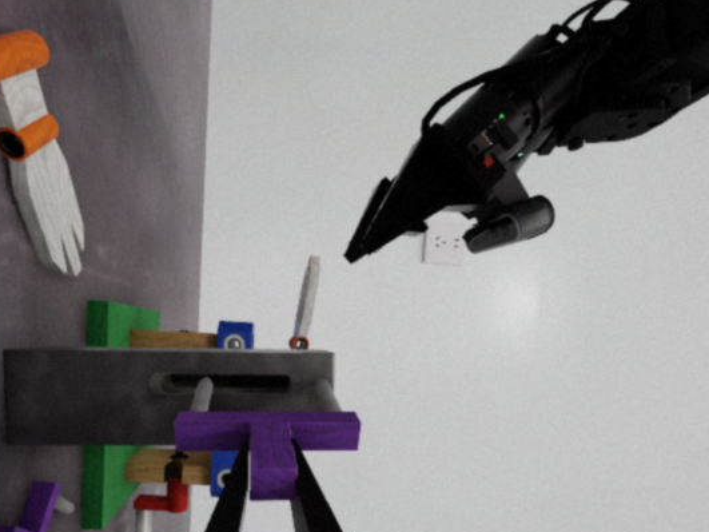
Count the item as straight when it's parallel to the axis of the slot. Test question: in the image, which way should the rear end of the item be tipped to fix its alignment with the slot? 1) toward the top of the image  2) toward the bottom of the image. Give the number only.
1

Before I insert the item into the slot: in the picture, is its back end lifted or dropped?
Dropped

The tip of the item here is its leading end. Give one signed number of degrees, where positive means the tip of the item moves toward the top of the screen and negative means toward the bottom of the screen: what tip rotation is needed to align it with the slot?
-16

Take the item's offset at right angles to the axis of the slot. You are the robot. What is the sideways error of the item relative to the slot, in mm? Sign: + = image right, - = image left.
+19 mm

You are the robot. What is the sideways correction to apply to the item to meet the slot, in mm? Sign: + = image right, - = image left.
-19 mm

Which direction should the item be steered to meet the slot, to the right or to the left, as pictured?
It should be steered to the left.

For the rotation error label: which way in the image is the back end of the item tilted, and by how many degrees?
Right, 2°

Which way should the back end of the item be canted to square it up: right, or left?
It should be canted left.

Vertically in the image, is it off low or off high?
High

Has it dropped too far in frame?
No

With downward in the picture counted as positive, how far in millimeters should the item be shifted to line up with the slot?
+2 mm
